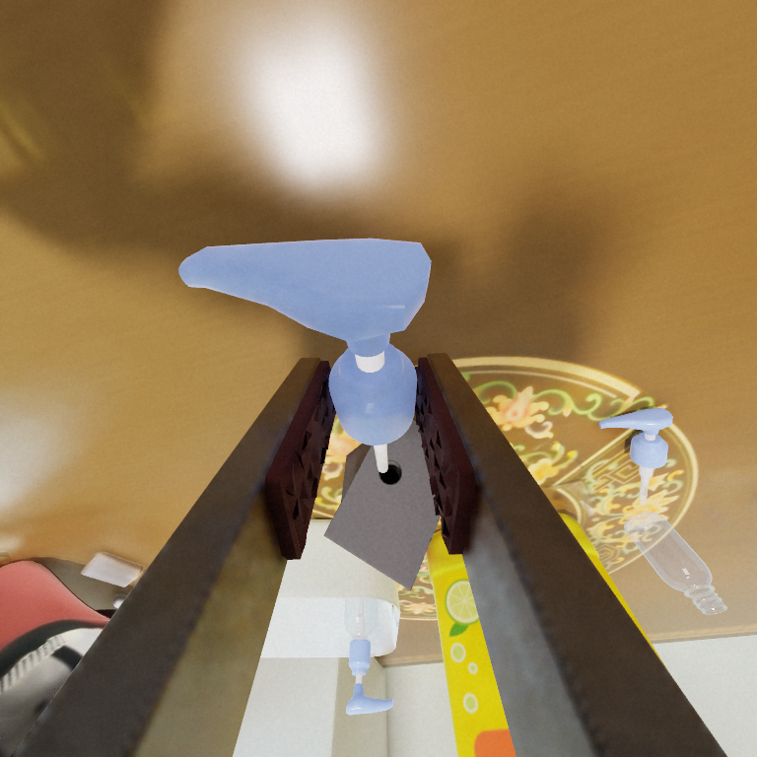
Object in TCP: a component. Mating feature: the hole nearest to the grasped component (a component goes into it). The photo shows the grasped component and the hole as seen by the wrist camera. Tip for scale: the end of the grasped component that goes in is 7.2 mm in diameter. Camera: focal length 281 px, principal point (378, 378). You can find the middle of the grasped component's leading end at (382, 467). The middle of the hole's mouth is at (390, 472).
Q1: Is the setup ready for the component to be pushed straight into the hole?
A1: Not yet. Swing the component's back end 9° down in the image, pivoting on its leading end. Shift the component 3.4 mm right. Then slide it straight in.
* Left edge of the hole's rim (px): (379, 472)
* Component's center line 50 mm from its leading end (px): (377, 420)
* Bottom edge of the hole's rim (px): (390, 484)
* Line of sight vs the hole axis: 5°
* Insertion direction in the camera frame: [0.03, 0.41, 0.91]
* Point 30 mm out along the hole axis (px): (390, 465)
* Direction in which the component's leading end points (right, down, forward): [0.04, 0.54, 0.84]
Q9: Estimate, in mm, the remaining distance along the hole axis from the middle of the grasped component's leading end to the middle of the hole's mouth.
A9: Can't tell exactly from nearly end-on: roughly 21 to 37 mm. A look from the side would help.
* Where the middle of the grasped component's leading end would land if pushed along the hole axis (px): (383, 473)
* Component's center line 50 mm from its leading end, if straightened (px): (379, 446)
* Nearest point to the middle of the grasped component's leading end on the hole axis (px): (390, 466)
